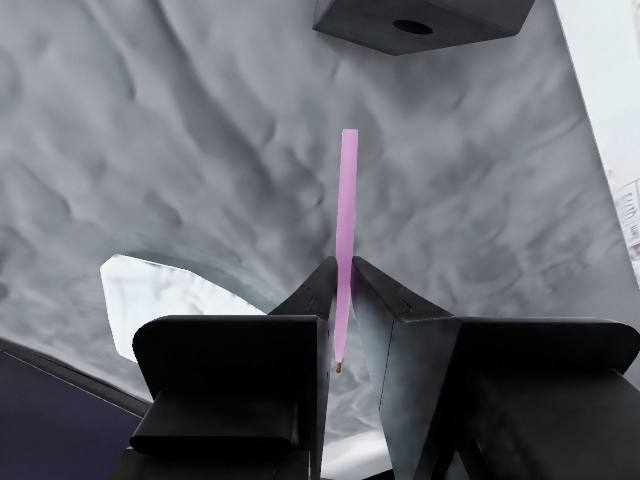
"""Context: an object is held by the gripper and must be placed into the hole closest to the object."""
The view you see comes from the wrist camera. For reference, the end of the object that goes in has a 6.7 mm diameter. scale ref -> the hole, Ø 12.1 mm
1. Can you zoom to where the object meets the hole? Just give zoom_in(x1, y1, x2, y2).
zoom_in(280, 0, 540, 260)
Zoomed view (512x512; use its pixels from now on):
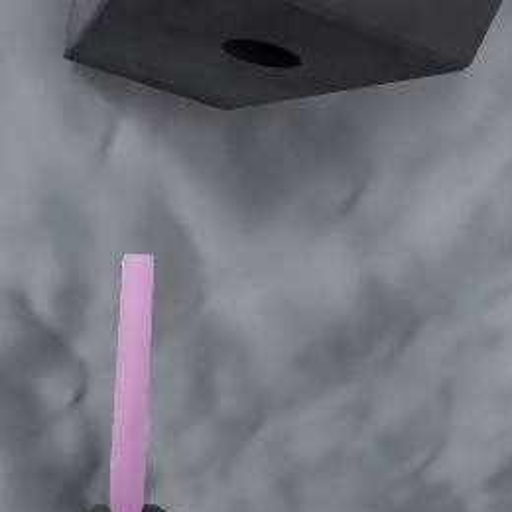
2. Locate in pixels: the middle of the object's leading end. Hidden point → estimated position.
(138, 254)
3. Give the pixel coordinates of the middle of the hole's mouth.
(261, 54)
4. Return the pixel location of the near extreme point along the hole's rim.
(267, 42)
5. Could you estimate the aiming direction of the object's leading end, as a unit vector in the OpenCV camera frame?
[0.00, -0.91, -0.41]
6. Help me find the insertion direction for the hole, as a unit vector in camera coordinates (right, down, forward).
[0.22, -0.83, -0.52]
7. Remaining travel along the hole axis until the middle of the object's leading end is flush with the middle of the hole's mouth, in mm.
29.8 mm
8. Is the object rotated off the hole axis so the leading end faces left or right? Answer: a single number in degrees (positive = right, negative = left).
-13.8
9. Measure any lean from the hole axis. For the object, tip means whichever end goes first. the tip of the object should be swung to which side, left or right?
right
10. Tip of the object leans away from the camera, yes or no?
Yes
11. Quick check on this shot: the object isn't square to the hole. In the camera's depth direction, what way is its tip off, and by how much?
Away from the camera, 5.7°
